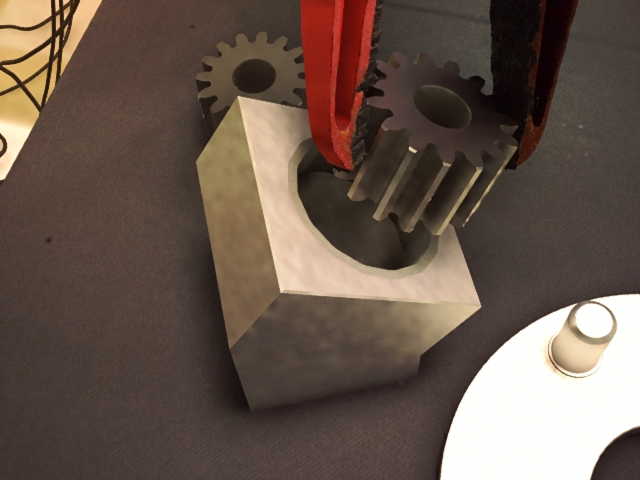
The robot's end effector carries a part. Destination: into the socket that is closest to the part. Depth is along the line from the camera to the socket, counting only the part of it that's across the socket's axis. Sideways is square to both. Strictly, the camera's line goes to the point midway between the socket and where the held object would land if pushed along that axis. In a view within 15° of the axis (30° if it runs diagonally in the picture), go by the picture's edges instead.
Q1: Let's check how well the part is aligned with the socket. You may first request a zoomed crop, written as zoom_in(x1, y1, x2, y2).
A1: zoom_in(250, 90, 540, 380)
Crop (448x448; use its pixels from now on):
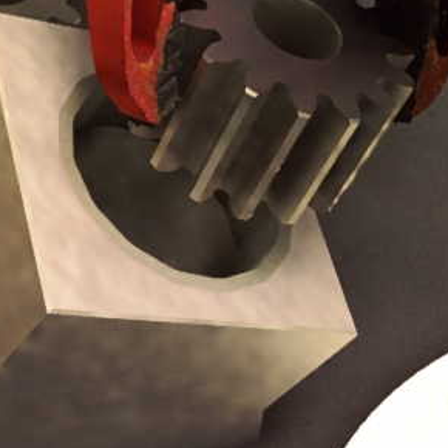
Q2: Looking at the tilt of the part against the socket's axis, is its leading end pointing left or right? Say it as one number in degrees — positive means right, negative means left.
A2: +11
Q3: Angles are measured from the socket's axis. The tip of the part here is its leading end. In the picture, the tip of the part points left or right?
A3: right
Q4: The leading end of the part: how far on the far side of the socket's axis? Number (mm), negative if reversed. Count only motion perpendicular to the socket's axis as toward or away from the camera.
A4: +2
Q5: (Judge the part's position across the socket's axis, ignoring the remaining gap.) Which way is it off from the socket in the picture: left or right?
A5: Right
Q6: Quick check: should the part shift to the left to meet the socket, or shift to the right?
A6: It should shift to the left.
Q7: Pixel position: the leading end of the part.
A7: (238, 131)
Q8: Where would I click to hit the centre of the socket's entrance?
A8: (179, 174)
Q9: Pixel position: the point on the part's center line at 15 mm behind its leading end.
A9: (272, 70)
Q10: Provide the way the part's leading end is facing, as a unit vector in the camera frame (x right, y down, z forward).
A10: [-0.31, 0.63, 0.72]
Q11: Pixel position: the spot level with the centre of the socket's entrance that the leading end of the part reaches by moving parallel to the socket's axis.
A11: (194, 179)
